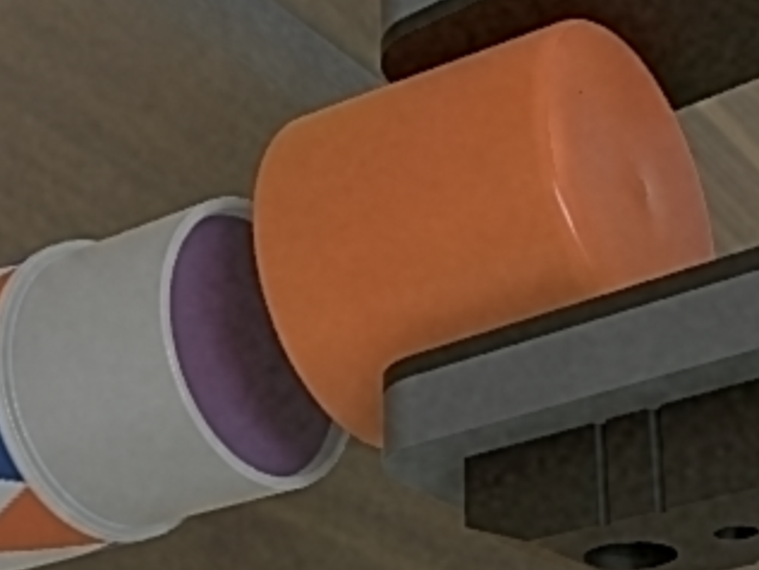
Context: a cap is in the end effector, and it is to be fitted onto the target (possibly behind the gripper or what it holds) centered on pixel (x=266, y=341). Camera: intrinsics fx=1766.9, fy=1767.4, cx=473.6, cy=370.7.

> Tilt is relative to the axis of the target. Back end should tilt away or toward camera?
toward

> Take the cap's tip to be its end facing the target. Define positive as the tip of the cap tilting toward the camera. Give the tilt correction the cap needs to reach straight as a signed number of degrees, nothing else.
-2

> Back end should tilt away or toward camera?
toward

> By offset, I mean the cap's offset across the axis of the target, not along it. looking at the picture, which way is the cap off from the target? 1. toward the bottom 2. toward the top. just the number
2

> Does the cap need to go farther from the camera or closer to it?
Farther from the camera, by 1.2 mm.
